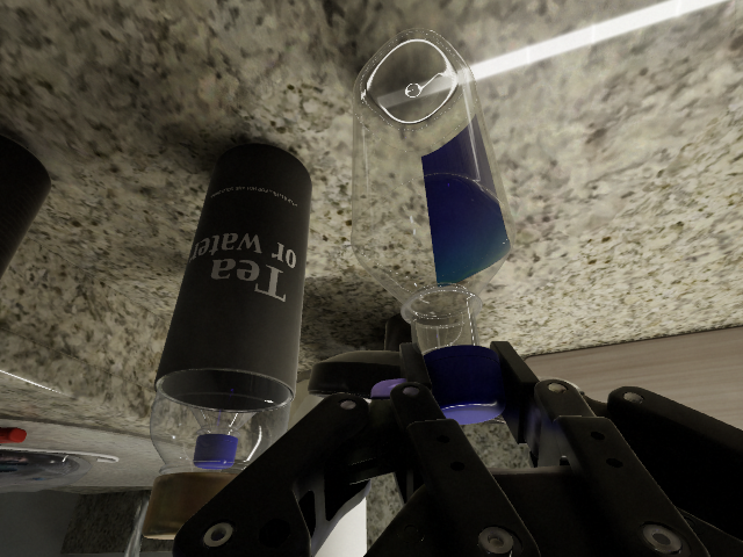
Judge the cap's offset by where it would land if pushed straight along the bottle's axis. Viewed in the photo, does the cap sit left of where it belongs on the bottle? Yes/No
No

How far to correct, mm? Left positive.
3.5 mm

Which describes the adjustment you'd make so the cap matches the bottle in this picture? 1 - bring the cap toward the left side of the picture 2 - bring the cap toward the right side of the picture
1
